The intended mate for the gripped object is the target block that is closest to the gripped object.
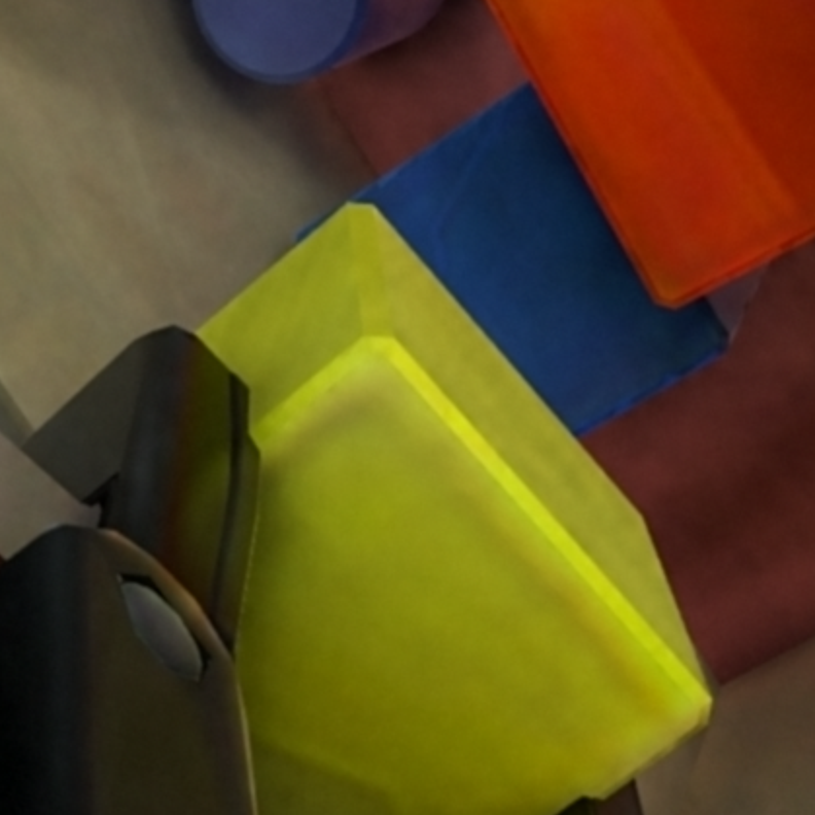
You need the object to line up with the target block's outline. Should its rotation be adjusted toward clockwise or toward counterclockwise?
It should be adjusted toward clockwise.
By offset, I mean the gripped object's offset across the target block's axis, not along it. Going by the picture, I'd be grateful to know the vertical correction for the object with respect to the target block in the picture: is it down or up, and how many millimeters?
Up, 2.0 mm
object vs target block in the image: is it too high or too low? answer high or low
low
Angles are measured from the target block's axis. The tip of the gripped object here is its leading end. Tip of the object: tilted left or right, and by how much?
Left by 16.3°
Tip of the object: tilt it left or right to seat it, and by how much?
Right by 16.3°
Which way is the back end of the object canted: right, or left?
It's canted right.
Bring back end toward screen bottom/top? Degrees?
Toward screen top, 5.3°
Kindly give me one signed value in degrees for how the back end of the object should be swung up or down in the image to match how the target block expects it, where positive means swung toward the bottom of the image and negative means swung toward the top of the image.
-5.3°
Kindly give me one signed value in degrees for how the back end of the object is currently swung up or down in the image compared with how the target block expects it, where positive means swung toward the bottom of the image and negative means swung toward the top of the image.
+5.3°
